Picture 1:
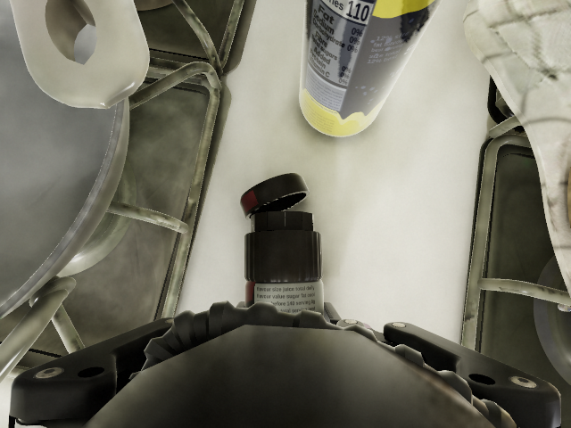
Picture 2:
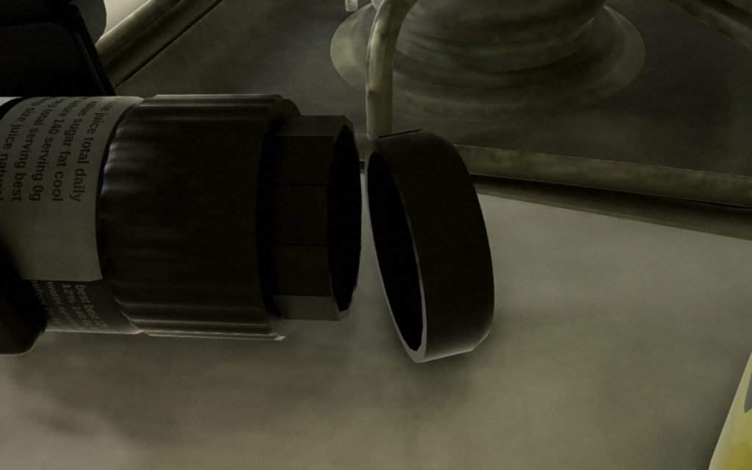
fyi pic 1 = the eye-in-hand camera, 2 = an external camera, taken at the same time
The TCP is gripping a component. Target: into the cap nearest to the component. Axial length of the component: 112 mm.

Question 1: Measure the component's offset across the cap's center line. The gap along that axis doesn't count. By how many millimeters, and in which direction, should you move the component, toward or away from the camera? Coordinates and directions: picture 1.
9 mm away from the camera

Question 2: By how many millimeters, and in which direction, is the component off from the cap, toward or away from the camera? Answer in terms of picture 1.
9 mm toward the camera

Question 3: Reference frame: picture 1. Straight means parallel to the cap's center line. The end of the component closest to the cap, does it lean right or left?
It leans right.

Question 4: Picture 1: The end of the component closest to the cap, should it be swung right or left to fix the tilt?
It should be swung left.
